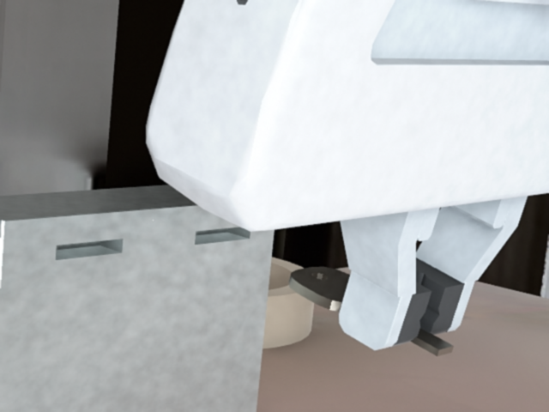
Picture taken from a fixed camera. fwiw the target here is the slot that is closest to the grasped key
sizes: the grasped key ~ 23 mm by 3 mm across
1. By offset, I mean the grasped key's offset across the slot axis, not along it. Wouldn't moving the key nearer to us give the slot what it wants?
Yes
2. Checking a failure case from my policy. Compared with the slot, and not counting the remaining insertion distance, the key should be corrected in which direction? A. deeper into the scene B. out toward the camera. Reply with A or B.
B
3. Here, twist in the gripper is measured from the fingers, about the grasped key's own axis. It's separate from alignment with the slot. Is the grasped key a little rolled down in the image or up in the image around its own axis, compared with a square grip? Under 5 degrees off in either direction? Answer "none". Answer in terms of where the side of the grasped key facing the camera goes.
none
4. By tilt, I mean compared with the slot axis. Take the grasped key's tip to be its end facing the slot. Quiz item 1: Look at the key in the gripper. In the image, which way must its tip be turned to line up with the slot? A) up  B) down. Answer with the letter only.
B
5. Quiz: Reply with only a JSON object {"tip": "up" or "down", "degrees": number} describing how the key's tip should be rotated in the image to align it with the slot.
{"tip": "down", "degrees": 9.9}
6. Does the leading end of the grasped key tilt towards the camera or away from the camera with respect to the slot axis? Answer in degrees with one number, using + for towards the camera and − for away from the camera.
4.8
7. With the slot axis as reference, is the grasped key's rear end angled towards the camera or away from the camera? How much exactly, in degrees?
away, 4.8 degrees
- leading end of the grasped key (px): (304, 272)
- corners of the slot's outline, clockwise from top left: (195, 231), (251, 225), (249, 238), (194, 244)
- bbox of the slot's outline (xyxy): [194, 225, 251, 244]
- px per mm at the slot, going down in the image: 3.2
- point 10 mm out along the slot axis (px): (245, 241)
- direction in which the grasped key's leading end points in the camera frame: [-0.71, -0.37, 0.60]
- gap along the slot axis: 0.0349 m
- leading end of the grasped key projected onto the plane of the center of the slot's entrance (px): (223, 248)
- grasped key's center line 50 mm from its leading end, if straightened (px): (437, 313)
